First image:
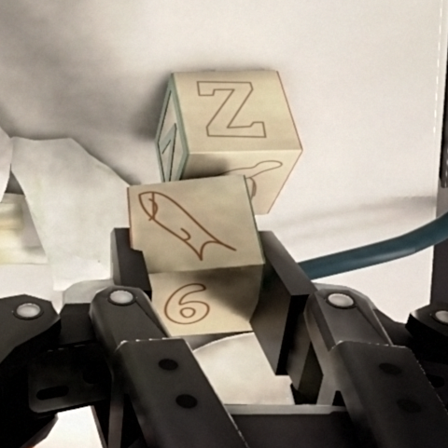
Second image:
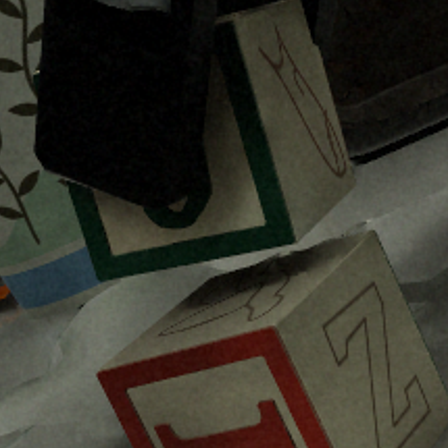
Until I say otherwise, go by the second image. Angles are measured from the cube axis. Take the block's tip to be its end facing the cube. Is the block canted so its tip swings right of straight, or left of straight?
Left
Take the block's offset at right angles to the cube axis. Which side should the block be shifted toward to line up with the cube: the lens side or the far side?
the lens side
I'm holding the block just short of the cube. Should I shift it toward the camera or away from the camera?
I should shift it toward the camera.
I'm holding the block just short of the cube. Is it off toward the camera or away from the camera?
It's off away from the camera.
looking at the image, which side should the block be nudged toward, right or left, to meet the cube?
left
